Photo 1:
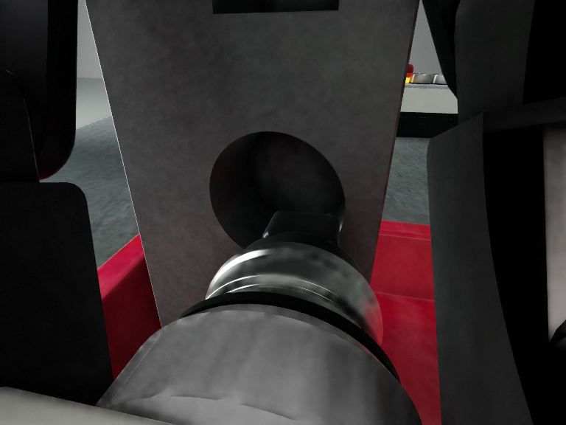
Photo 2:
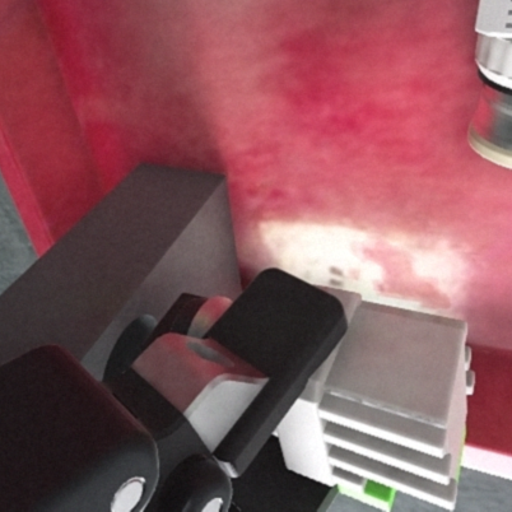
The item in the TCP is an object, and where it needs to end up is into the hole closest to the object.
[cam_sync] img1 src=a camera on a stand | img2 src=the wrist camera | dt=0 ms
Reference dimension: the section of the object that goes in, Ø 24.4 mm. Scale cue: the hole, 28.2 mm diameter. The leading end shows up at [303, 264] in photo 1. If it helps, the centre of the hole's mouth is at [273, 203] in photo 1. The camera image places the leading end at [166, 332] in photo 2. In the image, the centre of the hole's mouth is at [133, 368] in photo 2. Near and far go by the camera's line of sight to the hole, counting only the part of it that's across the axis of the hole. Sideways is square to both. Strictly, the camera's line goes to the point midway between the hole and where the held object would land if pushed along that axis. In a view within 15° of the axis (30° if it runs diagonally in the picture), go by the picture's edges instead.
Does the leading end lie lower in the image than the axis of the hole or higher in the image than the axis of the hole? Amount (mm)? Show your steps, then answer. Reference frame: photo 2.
Leading end at [166, 332], hole at [133, 368]
Gap along the axis ≈ 7.3 mm
Pushed straight in, it lands at [143, 325]
Its miss has a component of 43.8 px up in the image
Scale that way ≈ 3.98 px/mm
Offset = 43.8 / 3.98 = 11.0 mm
Final answer: higher, 11.0 mm
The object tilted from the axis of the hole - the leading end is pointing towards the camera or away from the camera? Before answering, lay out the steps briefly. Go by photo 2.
If it were straight, the object would be seen about 63° from end-on
It's seen about 56° from end-on
Its back end leans 63 - 56 = 7° towards the camera, so its leading end points away from the camera
Final answer: away
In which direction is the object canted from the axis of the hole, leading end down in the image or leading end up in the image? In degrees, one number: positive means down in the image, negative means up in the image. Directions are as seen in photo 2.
+1
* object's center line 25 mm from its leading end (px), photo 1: [274, 388]
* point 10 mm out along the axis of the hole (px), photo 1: [254, 227]
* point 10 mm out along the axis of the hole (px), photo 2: [165, 379]
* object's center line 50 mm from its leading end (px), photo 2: [351, 386]
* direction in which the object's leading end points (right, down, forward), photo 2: [-0.84, -0.04, 0.54]
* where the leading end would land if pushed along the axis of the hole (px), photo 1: [312, 243]
